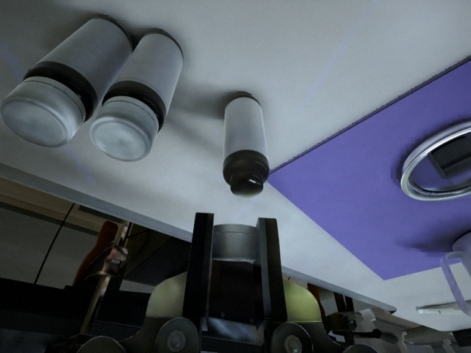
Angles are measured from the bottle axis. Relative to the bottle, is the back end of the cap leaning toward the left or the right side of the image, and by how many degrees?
Toward the left side, 3 degrees
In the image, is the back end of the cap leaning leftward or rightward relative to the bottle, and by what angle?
Leftward, 3°
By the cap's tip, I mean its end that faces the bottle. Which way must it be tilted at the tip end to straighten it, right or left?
left
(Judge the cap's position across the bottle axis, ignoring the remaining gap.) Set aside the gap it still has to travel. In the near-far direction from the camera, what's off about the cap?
It's too far from the camera.
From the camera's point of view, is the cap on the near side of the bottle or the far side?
The far side.
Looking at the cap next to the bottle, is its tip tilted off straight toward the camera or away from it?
Its tip is tilted off toward the camera.
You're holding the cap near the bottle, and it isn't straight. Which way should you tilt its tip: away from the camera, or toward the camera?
away
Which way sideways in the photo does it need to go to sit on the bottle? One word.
right
